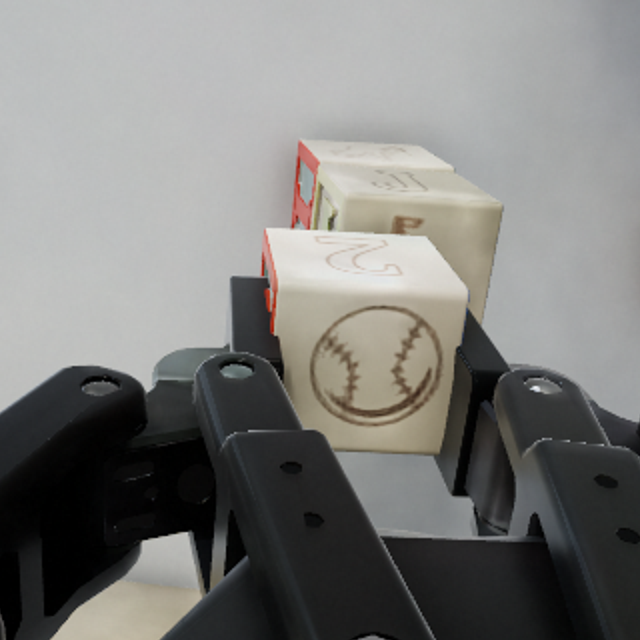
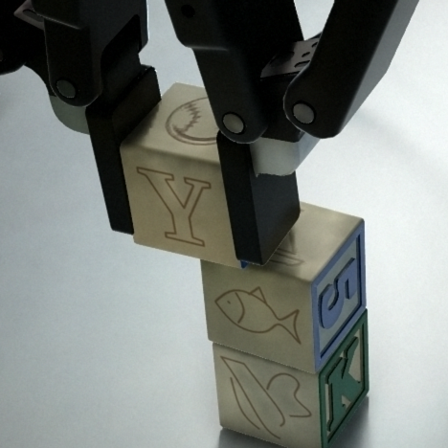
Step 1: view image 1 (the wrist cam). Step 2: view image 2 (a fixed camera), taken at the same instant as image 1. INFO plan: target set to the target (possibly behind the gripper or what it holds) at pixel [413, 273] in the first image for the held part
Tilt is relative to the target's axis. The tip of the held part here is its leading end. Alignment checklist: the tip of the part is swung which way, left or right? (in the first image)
right

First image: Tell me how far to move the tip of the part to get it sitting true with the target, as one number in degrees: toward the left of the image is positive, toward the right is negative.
3°

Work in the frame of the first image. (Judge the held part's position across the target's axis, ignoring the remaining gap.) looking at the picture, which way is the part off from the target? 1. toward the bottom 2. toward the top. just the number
1

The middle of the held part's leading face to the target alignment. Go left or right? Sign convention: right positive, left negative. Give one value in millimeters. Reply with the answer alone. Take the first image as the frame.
15

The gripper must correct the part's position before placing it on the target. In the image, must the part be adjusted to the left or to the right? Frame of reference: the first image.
To the right

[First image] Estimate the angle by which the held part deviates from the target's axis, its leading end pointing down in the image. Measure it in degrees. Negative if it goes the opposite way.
-1

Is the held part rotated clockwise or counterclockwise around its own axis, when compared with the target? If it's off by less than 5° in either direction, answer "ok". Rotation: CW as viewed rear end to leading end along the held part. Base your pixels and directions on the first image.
ok
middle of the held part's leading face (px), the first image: [337, 305]
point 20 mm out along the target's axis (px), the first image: [445, 309]
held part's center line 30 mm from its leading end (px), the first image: [363, 373]
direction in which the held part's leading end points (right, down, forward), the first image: [-0.02, -0.34, 0.94]
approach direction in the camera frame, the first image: [-0.07, -0.31, 0.95]
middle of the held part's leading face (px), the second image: [217, 224]
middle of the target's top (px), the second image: [282, 233]
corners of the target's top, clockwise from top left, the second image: [256, 186], [366, 216], [310, 283], [197, 250]
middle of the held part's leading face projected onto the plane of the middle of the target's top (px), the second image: [217, 232]
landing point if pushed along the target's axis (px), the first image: [334, 300]
